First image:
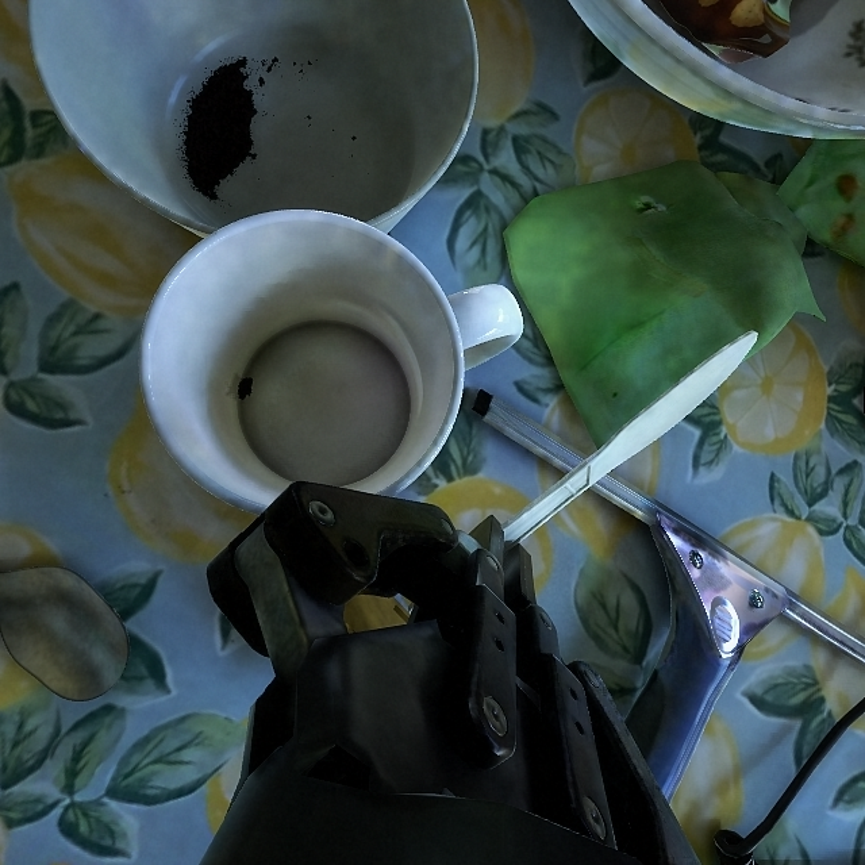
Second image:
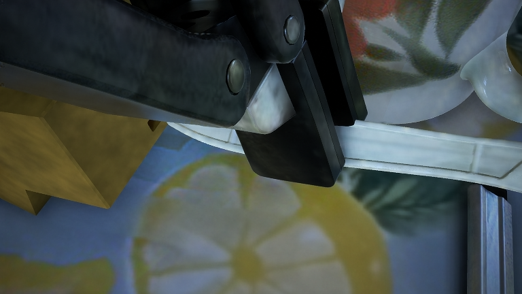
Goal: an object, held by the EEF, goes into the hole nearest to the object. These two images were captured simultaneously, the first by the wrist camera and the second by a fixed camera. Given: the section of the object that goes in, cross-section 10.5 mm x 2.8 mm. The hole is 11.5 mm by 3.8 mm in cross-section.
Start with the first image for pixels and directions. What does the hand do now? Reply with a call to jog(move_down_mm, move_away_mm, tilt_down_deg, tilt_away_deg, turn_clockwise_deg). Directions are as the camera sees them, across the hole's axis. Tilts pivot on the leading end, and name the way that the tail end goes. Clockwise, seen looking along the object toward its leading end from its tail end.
jog(0.2, -1.8, 0, 0, 25)
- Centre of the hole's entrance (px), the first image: (404, 616)
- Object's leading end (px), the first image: (409, 612)
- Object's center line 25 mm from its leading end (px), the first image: (455, 576)
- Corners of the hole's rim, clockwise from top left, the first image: (395, 604), (415, 624), (413, 629), (393, 609)
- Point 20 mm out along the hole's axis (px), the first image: (440, 588)
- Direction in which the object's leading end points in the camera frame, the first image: [-0.72, 0.64, 0.25]
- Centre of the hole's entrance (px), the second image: (160, 112)
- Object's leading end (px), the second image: (169, 119)
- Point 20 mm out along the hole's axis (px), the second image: (222, 120)
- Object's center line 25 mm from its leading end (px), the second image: (247, 129)
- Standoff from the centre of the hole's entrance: 2.2 mm
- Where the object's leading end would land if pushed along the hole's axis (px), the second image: (162, 118)
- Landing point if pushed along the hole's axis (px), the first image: (405, 615)
